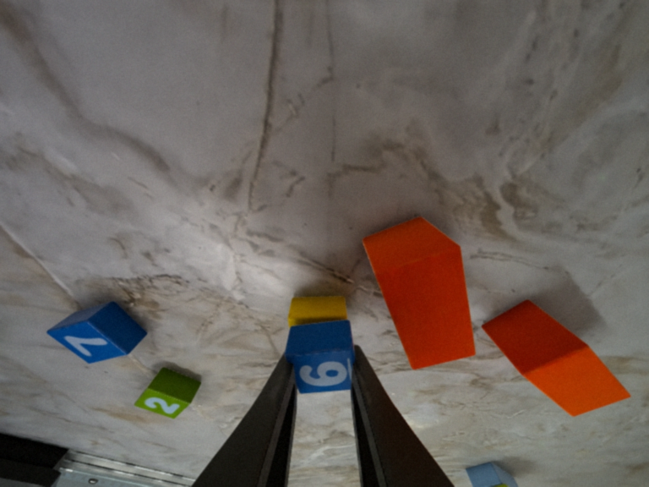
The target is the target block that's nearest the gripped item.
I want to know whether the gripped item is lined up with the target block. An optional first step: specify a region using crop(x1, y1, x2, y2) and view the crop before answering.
crop(270, 270, 420, 420)
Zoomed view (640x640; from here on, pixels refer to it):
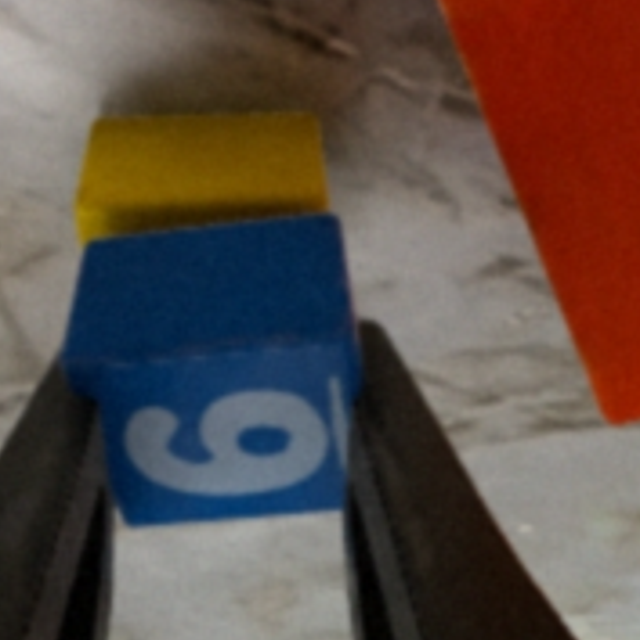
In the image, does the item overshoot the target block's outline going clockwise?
No.
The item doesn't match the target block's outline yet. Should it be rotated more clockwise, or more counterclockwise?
It should be rotated more clockwise.
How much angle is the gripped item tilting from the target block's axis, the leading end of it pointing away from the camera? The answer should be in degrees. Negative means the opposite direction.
1
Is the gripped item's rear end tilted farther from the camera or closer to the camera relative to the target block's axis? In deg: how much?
Closer, 1 degree
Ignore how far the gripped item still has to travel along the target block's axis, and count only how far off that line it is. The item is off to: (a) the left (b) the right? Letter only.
b
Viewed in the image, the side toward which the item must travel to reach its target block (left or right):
Left
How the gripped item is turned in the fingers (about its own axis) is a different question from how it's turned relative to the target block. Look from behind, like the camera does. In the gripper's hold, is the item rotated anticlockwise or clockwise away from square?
It's rotated anticlockwise by 9 degrees.
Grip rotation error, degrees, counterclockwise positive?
+9°
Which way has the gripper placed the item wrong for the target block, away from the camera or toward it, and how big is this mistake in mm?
Toward the camera, 1.7 mm.
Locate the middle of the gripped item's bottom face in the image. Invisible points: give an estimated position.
(231, 308)
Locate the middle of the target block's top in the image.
(205, 291)
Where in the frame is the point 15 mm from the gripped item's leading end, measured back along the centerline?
(228, 442)
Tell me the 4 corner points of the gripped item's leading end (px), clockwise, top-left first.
(81, 234), (338, 204), (366, 375), (138, 397)
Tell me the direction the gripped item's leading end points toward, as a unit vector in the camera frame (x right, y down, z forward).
[0.02, -0.43, 0.90]
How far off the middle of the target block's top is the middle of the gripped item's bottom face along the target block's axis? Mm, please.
3.4 mm
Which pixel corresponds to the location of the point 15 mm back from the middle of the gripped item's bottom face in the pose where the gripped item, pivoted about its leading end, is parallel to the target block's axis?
(230, 444)
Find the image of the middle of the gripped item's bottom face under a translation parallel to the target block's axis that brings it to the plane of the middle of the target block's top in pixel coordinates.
(231, 282)
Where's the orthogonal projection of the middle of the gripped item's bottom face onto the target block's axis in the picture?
(204, 317)
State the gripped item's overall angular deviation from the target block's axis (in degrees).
2 degrees
